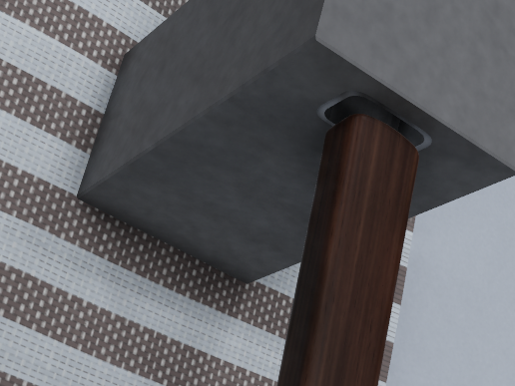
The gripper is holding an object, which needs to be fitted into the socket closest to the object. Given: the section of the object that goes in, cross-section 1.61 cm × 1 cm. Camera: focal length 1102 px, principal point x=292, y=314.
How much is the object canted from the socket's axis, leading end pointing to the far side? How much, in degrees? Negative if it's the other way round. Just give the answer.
4
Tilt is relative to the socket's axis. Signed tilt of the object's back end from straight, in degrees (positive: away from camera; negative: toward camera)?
-4°
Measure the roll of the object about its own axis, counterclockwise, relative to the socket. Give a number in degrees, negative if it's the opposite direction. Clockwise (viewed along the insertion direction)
0
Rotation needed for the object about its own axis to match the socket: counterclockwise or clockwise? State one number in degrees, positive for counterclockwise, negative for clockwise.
0
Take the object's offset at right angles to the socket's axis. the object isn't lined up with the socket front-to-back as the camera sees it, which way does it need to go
back, away from the camera
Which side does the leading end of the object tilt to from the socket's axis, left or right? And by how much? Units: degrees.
2° left
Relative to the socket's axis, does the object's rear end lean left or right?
right
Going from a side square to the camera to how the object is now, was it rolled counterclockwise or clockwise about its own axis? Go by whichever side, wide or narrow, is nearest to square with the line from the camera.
clockwise
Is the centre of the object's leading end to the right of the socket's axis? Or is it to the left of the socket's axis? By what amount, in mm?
0.3 mm right
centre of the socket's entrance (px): x=374, y=126
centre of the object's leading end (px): x=374, y=134
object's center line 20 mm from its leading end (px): x=356, y=230
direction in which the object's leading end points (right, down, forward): [0.19, -0.88, 0.45]
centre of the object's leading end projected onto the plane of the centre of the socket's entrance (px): x=378, y=119
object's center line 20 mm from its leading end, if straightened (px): x=352, y=233
